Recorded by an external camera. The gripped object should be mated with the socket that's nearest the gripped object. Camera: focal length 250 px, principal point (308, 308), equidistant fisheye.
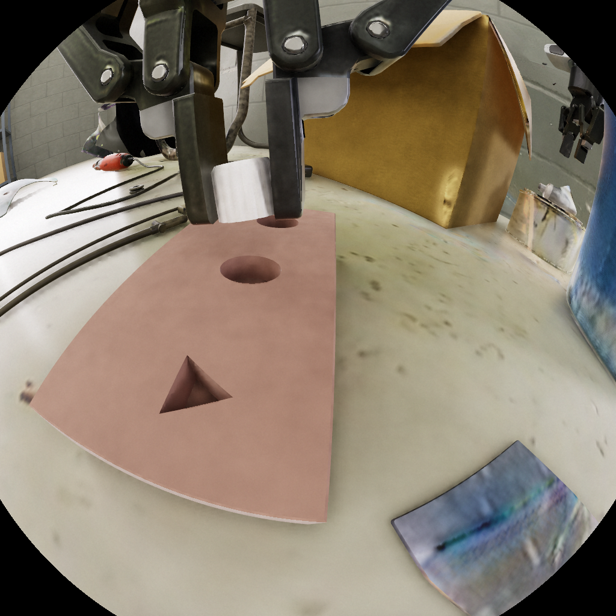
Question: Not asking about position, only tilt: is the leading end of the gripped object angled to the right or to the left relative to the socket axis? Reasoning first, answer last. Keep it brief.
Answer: Leading end at (250, 214)
10 mm back along its center line: (244, 181)
If it were straight, that would be at (250, 181)
The difference has a component of 6.3 px to the left
At about 3.6 px/mm, that's 6.3 / 3.6 = 1.8 mm
Its upper end leans asin(1.8 / 10) = 10° that way, so its leading end points to the right
Final answer: right
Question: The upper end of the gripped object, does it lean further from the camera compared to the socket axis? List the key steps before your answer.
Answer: If it were straight, the gripped object would be seen about 71° from end-on
It's seen about 80° from end-on
Its upper end leans 80 - 71 = 9° further from the camera, so its leading end points nearer to the camera
Final answer: yes
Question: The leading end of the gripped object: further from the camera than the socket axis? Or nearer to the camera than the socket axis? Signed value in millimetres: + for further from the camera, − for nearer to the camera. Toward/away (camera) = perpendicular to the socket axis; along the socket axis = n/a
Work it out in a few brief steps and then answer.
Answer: Leading end at (250, 214), socket at (250, 268)
Gap along the axis ≈ 18.4 mm
Pushed straight in, it lands at (250, 268)
Its miss has a component of 0.5 px nearer to the camera
Scale that way ≈ 1.59 px/mm
Offset = 0.5 / 1.59 = 0.3 mm
Final answer: -0.3
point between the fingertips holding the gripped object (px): (250, 210)
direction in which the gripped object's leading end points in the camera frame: [0.09, 0.83, 0.54]
